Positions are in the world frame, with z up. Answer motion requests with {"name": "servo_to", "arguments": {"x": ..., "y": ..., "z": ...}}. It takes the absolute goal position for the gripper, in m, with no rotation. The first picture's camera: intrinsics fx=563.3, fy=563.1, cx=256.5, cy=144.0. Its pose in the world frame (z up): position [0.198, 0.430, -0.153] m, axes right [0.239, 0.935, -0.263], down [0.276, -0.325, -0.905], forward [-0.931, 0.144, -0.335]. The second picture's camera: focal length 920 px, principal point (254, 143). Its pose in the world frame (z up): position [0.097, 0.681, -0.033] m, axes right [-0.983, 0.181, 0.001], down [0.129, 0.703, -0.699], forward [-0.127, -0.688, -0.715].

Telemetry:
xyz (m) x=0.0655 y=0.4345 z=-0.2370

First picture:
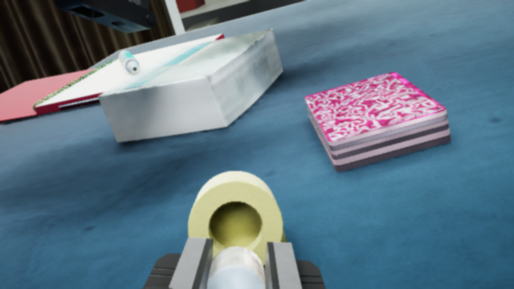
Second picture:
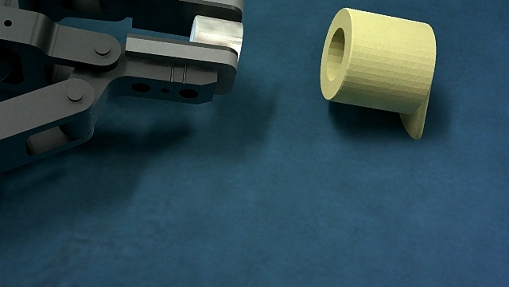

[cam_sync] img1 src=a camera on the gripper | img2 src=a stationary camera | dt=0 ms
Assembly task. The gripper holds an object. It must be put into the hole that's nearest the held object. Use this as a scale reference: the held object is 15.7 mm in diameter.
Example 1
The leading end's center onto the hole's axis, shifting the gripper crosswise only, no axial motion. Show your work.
Now at x=0.0655 y=0.4345 z=-0.2370
Move by x=-0.0012 y=0.0018 z=0.0050
x: 0.0655 - 0.0012 = 0.0643
y: 0.4345 + 0.0018 = 0.4363
z: -0.2370 + 0.0050 = -0.2320
So: {"name": "servo_to", "arguments": {"x": 0.0643, "y": 0.4363, "z": -0.2320}}
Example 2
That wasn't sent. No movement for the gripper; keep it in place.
{"name": "servo_to", "arguments": {"x": 0.0655, "y": 0.4345, "z": -0.2370}}
